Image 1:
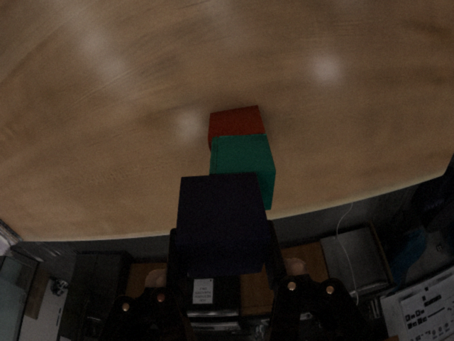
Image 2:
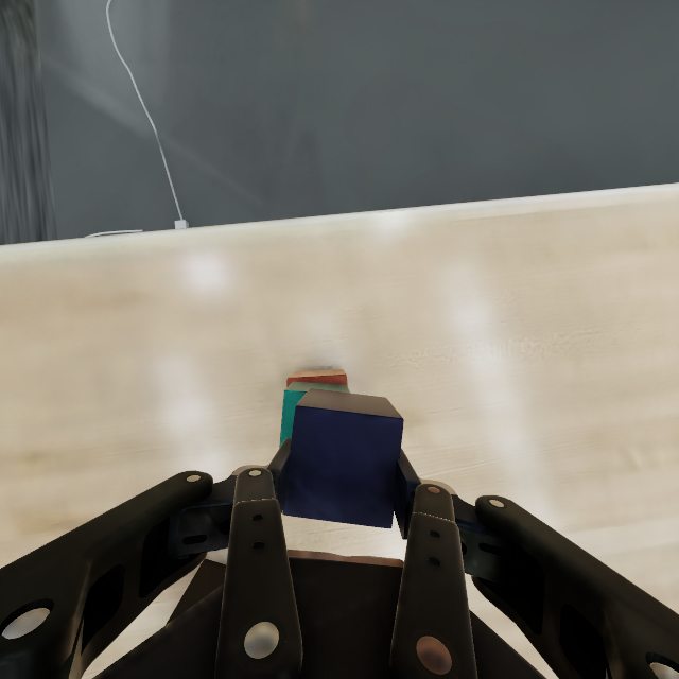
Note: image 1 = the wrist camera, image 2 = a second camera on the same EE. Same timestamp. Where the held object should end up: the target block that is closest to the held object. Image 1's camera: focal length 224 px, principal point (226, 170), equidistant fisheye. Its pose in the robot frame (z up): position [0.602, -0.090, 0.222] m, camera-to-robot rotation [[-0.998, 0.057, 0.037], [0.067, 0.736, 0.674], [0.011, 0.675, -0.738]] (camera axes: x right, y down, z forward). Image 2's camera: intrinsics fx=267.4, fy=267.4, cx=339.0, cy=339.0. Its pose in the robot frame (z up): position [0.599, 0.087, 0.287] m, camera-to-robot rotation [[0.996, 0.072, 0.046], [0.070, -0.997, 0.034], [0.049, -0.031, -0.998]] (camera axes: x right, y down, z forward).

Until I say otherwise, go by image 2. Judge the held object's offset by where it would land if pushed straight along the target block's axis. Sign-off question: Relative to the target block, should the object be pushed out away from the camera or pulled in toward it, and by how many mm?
In toward the camera, 2.6 mm
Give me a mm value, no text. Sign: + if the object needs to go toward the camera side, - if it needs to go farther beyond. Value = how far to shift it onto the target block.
2.6
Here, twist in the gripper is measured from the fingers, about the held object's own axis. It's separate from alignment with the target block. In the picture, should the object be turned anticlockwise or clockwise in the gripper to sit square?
anticlockwise
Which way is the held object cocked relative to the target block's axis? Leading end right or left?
Right
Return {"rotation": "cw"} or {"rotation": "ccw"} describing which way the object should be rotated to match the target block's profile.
{"rotation": "ccw"}
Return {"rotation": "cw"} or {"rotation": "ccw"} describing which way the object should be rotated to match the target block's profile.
{"rotation": "ccw"}
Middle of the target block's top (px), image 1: (243, 194)
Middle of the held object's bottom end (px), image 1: (220, 198)
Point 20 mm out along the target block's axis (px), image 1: (244, 216)
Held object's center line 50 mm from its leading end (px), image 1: (224, 261)
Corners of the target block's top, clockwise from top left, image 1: (208, 174), (276, 170), (271, 210), (215, 213)
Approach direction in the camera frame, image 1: [-0.01, -0.67, 0.74]
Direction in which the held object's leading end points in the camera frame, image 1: [-0.07, -0.67, 0.74]
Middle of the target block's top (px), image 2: (316, 426)
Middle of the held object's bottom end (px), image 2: (343, 431)
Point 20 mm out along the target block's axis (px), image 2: (315, 437)
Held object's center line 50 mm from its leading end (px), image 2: (343, 466)
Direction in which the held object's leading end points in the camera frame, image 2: [0.01, 0.03, 1.00]
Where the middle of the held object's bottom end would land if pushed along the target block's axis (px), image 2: (342, 429)
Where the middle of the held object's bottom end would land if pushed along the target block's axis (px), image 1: (220, 194)
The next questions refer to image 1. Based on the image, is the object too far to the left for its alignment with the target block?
Yes
